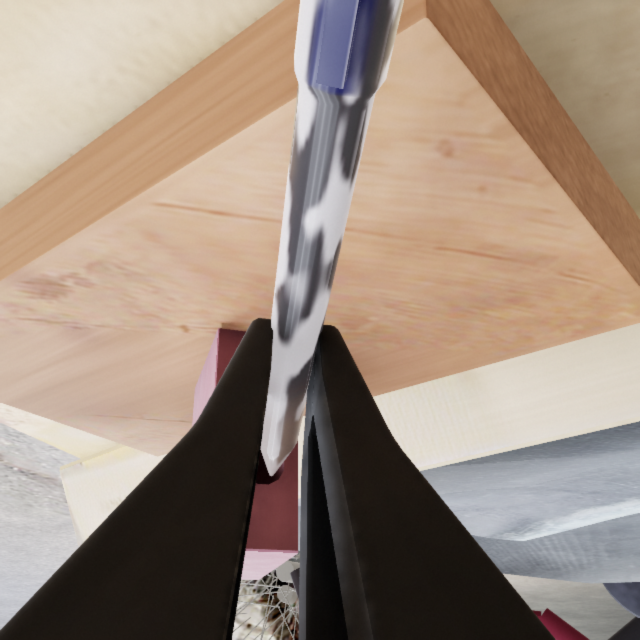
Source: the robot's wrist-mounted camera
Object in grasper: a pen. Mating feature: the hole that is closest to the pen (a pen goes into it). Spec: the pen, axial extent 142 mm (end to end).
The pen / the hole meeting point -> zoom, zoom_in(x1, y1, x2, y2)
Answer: zoom_in(150, 350, 370, 570)
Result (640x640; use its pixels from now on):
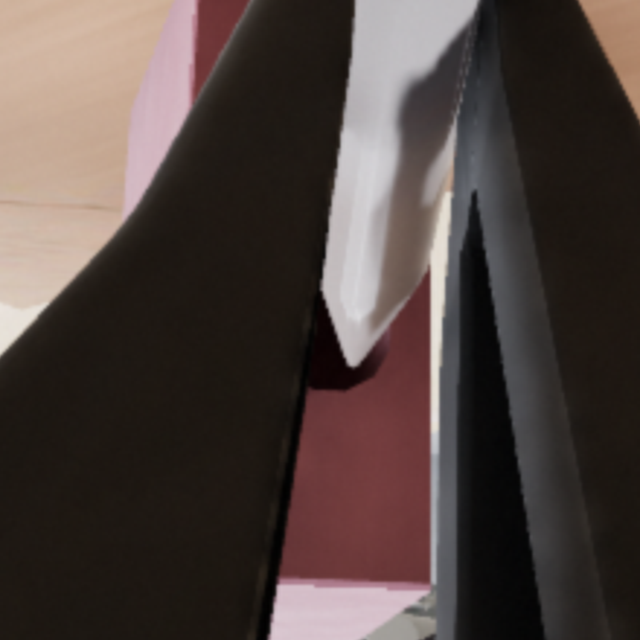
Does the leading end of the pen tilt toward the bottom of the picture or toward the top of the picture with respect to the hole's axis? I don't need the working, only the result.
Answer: down
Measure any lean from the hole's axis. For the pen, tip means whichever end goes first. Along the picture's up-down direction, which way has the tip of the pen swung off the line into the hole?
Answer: Downward
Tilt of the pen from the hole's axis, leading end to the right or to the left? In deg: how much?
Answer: right, 9 degrees
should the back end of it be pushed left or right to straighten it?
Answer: right
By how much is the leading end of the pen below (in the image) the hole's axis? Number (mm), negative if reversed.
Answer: 7.1
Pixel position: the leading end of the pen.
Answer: (353, 361)
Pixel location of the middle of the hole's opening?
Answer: (329, 328)
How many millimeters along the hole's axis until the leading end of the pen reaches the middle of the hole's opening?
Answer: 15.1 mm
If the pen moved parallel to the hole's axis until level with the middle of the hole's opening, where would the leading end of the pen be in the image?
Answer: (308, 412)
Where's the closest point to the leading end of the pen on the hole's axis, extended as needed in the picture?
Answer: (374, 270)
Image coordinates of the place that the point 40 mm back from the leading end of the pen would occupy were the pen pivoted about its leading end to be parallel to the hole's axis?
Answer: (516, 170)
